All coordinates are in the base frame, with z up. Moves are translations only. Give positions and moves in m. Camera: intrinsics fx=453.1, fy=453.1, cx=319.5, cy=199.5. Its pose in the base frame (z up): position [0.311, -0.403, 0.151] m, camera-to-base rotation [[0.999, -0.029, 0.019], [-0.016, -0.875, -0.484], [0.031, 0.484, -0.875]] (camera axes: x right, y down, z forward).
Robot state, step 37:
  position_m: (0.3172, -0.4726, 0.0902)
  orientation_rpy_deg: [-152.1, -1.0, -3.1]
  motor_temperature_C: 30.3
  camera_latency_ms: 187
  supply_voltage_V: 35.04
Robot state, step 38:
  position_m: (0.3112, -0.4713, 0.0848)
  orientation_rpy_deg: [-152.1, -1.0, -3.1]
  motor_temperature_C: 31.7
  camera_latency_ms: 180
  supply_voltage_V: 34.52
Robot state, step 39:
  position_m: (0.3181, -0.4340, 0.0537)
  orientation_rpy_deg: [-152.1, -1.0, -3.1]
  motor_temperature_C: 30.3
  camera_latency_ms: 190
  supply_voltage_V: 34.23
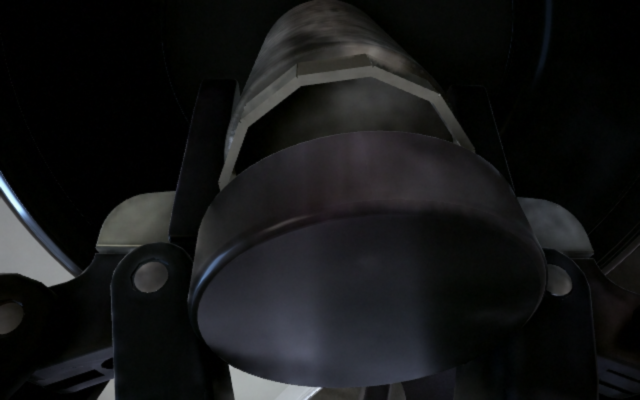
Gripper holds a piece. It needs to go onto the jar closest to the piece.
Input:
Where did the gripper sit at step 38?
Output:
(0.3112, -0.4713, 0.0848)
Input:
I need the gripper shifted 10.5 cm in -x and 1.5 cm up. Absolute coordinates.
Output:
(0.2131, -0.4340, 0.0687)
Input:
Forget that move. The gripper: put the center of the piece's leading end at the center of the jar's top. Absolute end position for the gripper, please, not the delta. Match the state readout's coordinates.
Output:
(0.3174, -0.4284, 0.0467)
